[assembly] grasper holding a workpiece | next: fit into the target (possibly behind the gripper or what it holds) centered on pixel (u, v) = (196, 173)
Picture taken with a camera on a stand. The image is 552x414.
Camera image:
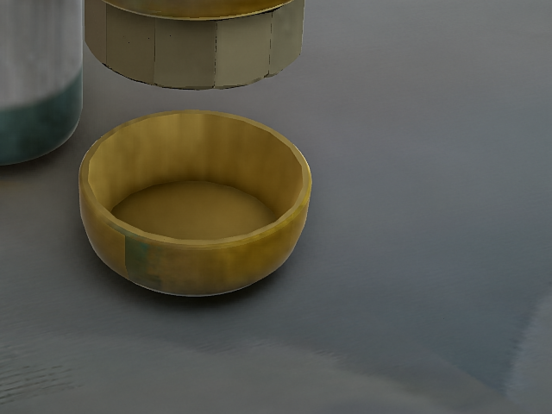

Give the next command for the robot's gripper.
Swing the workpiece's upper end 7° towards the camera, pivoting on its bottom. Shift the workpiece 1.6 mm right and 3.2 mm towards the camera. Then push it straight in.
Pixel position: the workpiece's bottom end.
(195, 44)
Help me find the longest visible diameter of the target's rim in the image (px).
214 px
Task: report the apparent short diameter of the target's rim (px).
126 px
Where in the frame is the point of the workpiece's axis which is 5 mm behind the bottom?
(195, 25)
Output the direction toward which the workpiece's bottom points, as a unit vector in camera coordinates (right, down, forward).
[-0.05, 0.86, 0.50]
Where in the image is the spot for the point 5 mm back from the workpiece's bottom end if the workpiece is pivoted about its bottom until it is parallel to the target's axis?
(195, 26)
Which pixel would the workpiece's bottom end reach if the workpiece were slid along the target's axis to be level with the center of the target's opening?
(190, 166)
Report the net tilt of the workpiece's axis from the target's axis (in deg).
7°
